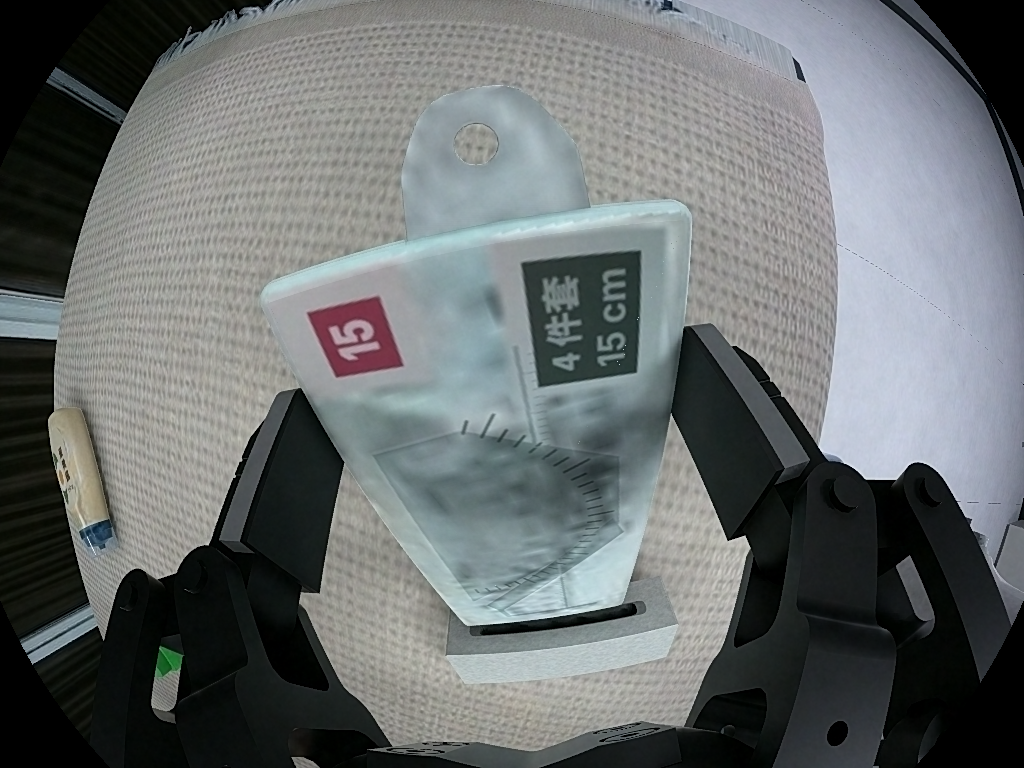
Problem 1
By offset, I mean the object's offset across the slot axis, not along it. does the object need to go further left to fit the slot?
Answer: no

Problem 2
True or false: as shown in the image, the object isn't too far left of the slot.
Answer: False

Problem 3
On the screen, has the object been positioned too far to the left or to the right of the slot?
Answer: It has been positioned too far to the left.

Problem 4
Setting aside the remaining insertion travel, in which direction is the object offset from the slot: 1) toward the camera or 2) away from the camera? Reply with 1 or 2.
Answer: 2

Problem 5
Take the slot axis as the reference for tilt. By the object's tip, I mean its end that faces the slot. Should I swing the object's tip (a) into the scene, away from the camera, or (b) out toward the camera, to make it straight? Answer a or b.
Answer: b

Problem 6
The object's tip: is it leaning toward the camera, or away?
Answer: away

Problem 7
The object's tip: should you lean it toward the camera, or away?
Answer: toward
